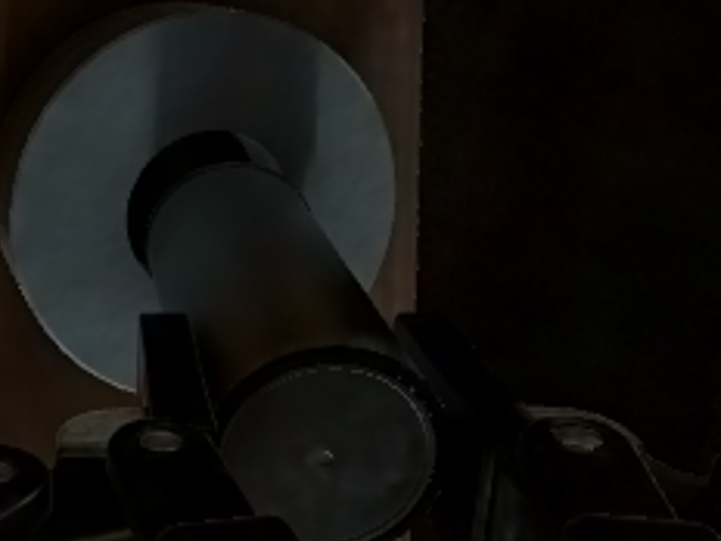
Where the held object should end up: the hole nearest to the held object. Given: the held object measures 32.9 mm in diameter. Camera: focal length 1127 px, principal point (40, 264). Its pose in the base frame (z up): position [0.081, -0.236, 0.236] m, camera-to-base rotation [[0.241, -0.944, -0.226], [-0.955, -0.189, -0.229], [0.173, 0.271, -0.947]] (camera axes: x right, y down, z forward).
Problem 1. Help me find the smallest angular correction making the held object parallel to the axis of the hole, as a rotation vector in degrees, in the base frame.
[8, 8, 0]
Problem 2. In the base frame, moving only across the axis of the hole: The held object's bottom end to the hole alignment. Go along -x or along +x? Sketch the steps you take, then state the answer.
Move right ≈ -2.3 mm, along [0.24, -0.97, 0.00]
Move down in the image ≈ -4.2 mm, along [-0.97, -0.24, 0.00]
x: -2.3 × 0.24 + -4.2 × -0.97 = 3.5 mm
Final answer: +x
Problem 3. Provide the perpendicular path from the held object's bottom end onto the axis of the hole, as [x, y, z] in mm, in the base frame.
[3.6, 3.3, 0.0]
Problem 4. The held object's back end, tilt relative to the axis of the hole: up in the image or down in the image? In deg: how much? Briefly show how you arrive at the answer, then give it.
Leading end at (229, 242)
50 mm back along its center line: (279, 357)
If it were straight, that would be at (338, 326)
The difference has a component of 29.5 px down in the image
At about 6.22 px/mm, that's 29.5 / 6.22 = 4.7 mm
Its back end leans asin(4.7 / 50) = 5° that way, so its leading end points up in the image
Final answer: 5° down
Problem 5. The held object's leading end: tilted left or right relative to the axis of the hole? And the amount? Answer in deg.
10° right
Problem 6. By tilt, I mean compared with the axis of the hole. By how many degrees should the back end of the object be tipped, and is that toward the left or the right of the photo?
10°, toward the right.
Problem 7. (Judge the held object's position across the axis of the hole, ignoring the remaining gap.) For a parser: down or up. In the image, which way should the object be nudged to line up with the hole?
up
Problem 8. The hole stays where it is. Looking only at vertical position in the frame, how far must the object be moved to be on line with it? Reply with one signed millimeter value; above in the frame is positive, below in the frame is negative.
+4.2 mm
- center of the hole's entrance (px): (209, 215)
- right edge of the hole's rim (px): (289, 211)
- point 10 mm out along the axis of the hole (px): (225, 227)
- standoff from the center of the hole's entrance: 5.8 mm
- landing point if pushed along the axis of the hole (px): (219, 235)
